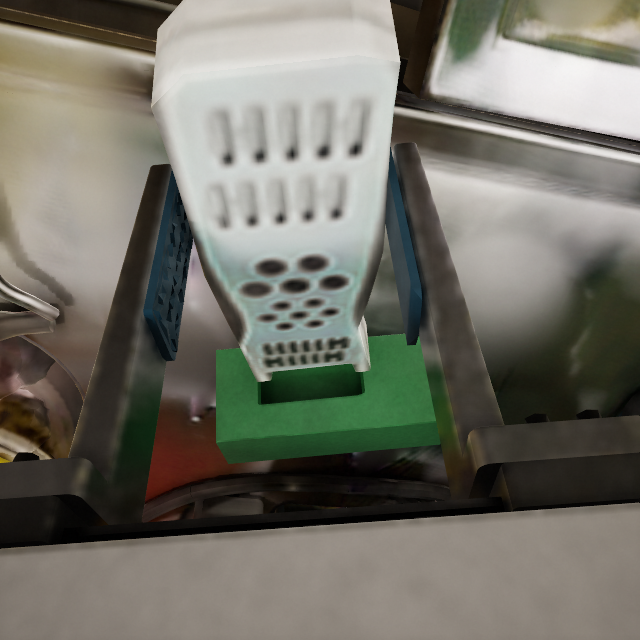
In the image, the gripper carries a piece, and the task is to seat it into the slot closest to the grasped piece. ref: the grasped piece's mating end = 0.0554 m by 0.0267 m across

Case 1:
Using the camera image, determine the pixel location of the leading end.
(312, 353)

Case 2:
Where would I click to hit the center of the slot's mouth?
(310, 375)

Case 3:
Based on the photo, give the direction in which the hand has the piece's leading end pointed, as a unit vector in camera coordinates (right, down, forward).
[0.03, 0.44, 0.90]

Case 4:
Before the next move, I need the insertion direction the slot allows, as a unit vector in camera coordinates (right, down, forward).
[0.02, 0.49, 0.87]

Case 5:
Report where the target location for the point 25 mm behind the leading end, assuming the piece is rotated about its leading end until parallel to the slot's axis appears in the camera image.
(310, 328)

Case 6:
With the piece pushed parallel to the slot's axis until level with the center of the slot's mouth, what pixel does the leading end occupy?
(313, 375)

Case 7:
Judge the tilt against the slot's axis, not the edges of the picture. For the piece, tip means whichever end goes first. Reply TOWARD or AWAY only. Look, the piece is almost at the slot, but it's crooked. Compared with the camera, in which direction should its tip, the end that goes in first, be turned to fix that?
TOWARD

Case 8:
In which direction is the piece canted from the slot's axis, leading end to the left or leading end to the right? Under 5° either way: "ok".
ok

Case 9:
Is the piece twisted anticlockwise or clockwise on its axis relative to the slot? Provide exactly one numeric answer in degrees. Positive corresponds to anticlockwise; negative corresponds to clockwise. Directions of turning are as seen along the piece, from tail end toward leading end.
0

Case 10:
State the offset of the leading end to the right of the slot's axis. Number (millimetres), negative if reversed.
2
